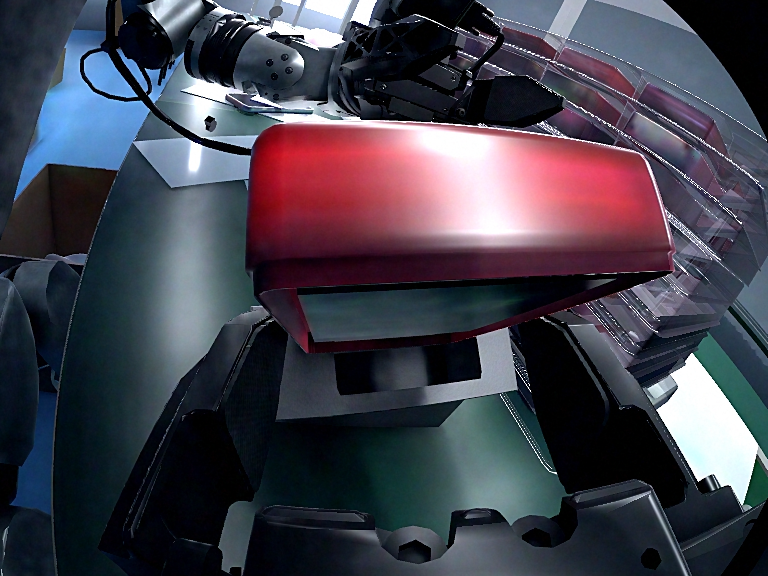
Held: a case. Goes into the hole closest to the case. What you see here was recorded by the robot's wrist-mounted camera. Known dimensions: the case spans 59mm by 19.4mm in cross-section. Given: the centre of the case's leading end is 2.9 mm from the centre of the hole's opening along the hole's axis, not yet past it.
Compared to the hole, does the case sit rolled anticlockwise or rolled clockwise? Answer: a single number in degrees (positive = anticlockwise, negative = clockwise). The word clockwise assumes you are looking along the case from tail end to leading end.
-1
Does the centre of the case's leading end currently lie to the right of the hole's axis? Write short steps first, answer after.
Leading end at (378, 324), hole at (411, 361)
Gap along the axis ≈ 2.9 mm
Pushed straight in, it lands at (377, 326)
Its miss has a component of 33.8 px to the left
Scale that way ≈ 2.44 px/mm
Offset = 33.8 / 2.44 = 13.9 mm
Final answer: No
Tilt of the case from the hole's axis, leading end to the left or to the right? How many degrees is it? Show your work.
Leading end at (378, 324)
50 mm back along its center line: (403, 300)
If it were straight, that would be at (413, 286)
The difference has a component of 9.3 px to the left
At about 3.61 px/mm, that's 9.3 / 3.61 = 2.6 mm
Its tail end leans asin(2.6 / 50) = 3° that way, so its leading end points to the right
Final answer: 3° right
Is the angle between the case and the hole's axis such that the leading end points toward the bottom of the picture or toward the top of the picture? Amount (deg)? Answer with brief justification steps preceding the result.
Leading end at (378, 324)
50 mm back along its center line: (403, 300)
If it were straight, that would be at (413, 286)
The difference has a component of 13.9 px toward the bottom of the picture
At about 3.58 px/mm, that's 13.9 / 3.58 = 3.9 mm
Its tail end leans asin(3.9 / 50) = 4° that way, so its leading end points toward the top of the picture
Final answer: 4° up
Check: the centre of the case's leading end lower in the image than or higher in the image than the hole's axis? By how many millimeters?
13.9 mm higher
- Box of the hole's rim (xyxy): [332, 329, 482, 395]
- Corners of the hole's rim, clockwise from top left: (332, 341), (475, 329), (482, 378), (337, 395)
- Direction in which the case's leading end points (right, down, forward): [-0.15, 0.22, 0.96]
